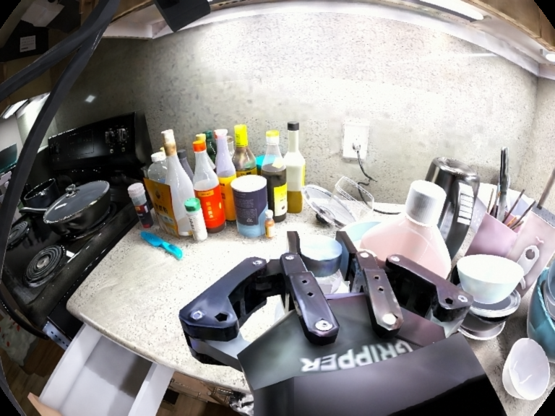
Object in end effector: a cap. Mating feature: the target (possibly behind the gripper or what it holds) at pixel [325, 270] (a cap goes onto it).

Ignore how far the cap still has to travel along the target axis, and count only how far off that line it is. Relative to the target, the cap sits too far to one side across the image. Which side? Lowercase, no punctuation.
left

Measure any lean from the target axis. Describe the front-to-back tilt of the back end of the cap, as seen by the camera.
Leaning away from the camera

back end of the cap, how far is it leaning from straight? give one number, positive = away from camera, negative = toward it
+9°
